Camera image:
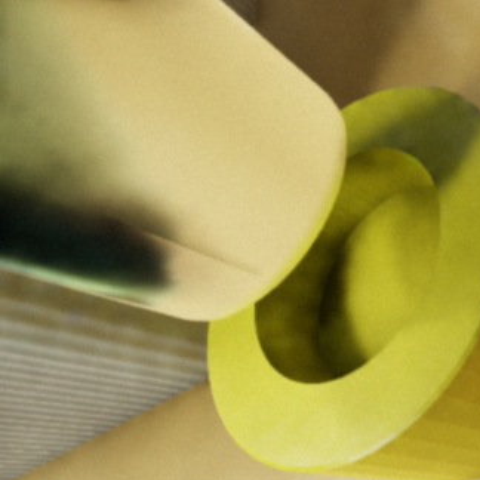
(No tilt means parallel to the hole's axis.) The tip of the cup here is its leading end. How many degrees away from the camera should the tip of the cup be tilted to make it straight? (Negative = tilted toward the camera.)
3.5°

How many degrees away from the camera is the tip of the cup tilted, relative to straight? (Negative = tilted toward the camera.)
-3.5°

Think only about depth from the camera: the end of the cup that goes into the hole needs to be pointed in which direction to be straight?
Away from the camera

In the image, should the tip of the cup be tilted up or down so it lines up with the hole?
up

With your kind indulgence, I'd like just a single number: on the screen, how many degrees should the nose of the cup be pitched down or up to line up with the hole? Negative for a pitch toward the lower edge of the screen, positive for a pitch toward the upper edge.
+2.1°

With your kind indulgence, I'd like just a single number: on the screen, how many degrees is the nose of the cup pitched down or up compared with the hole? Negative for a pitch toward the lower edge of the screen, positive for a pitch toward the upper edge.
-2.1°

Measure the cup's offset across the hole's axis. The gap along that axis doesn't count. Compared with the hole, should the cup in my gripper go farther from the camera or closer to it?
It should go closer to the camera.

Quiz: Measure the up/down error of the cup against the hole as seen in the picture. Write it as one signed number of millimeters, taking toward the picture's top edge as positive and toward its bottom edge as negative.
+3.0 mm

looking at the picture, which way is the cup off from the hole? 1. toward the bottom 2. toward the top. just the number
2
